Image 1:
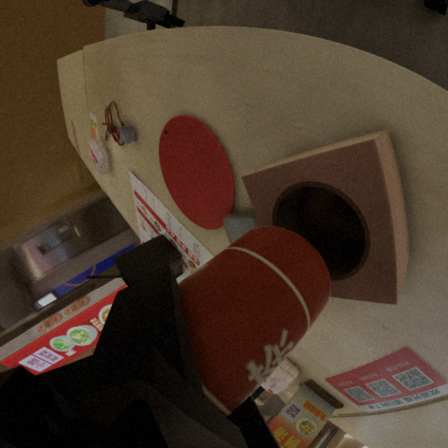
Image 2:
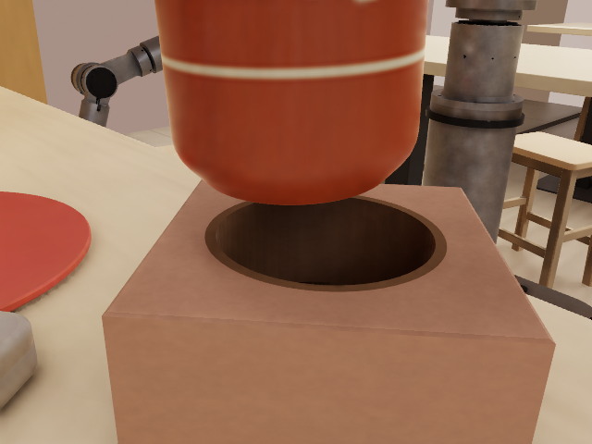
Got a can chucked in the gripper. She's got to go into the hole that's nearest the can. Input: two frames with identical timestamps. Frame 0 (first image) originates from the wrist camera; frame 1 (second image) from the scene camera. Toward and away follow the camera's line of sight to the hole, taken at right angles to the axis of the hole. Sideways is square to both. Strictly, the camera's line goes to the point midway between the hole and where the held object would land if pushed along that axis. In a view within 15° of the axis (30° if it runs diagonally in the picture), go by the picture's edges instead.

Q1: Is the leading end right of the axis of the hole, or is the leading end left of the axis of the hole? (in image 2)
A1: left
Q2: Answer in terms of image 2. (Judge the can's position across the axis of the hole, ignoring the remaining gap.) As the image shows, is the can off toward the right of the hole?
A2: No
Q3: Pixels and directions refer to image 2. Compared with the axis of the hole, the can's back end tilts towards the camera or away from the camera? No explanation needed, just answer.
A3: towards
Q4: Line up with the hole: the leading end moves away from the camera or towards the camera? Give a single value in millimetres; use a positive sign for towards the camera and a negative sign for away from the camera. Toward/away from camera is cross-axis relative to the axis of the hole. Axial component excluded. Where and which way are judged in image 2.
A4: -7.9
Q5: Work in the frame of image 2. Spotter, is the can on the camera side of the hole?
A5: Yes
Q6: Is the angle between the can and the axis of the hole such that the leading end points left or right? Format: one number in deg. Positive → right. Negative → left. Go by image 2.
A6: +3
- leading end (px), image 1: [291, 264]
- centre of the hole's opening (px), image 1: [316, 235]
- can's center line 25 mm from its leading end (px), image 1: [267, 289]
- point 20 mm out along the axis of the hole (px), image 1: [302, 251]
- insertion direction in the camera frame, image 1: [0.72, -0.43, 0.55]
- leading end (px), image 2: [295, 168]
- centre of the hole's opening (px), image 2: [324, 232]
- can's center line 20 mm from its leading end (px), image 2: [294, 97]
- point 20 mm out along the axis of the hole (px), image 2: [327, 170]
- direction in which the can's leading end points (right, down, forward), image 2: [0.02, 0.90, 0.43]
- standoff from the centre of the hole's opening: 22.6 mm
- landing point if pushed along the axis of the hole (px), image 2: [294, 241]
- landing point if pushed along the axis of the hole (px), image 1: [308, 246]
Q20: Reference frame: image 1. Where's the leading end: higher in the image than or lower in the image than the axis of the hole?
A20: lower
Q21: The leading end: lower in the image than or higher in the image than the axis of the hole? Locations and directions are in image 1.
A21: lower
